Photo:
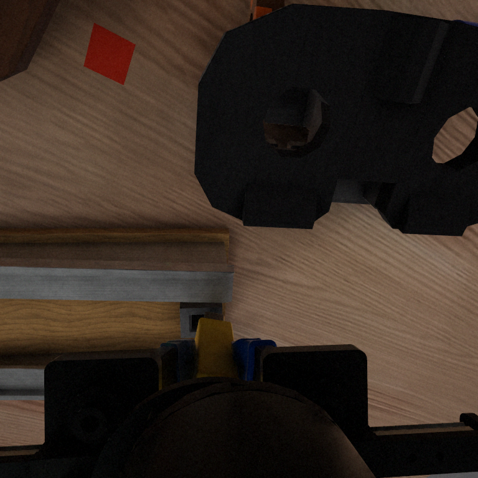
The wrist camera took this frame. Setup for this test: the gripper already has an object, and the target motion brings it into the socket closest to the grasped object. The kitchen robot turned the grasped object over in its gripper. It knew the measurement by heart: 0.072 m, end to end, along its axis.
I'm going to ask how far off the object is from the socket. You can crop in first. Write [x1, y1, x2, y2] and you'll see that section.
[160, 300, 280, 420]
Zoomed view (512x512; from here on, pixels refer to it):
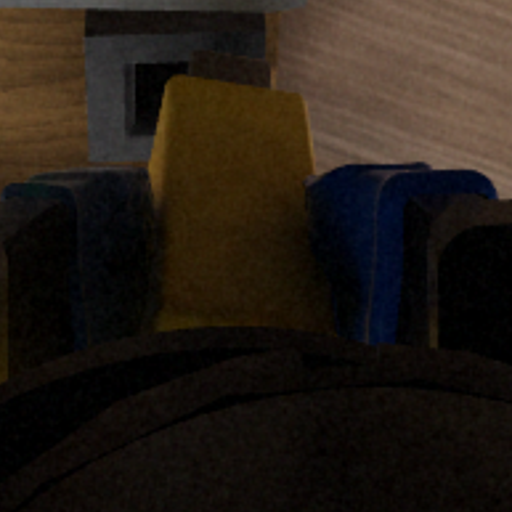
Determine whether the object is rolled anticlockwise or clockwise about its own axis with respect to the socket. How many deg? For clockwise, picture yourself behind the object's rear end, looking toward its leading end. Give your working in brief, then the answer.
Across its leading end, its midline runs from [188, 76] to [257, 87]
Matched to the socket, that would run from [188, 82] to [258, 81]
So it's rolled about 11° clockwise
Answer: 11° clockwise
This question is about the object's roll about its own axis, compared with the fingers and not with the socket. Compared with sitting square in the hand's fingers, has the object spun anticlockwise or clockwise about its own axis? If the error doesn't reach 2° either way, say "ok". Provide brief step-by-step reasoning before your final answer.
Across its leading end, its midline runs from [188, 76] to [257, 87]
Square in the fingers, that would run from [188, 83] to [258, 80]
So it's rolled about 12° clockwise
Answer: Clockwise
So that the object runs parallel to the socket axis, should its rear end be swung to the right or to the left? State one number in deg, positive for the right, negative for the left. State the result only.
1
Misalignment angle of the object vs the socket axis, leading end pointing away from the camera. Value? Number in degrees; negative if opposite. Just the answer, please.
18
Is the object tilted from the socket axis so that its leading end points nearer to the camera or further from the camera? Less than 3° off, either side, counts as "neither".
Further
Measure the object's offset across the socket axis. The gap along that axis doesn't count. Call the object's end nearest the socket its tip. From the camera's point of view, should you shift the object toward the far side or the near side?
The far side
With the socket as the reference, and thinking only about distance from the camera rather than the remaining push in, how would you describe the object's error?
Closer to the camera than the target
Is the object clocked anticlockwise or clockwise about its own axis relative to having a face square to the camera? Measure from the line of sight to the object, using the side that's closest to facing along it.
Clockwise
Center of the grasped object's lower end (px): [223, 82]
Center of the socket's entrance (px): [175, 99]
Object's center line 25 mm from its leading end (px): [225, 167]
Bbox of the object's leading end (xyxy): [181, 44, 264, 119]
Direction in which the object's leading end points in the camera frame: [-0.09, -0.23, 0.97]
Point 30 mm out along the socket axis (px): [178, 256]
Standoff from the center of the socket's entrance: 4.3 mm
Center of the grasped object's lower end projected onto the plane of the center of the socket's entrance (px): [222, 62]
